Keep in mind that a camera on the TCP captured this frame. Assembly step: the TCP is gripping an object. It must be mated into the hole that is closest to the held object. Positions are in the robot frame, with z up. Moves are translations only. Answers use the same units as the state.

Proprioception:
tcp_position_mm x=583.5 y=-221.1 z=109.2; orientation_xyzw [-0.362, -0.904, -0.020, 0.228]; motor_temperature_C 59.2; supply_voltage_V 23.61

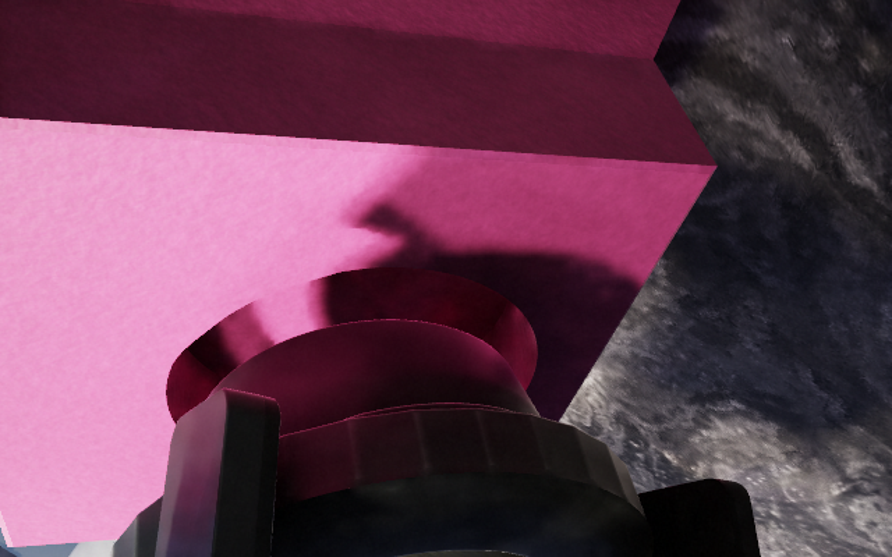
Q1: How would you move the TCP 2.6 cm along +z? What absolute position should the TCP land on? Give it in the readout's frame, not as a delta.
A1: x=583.5 y=-221.1 z=135.2
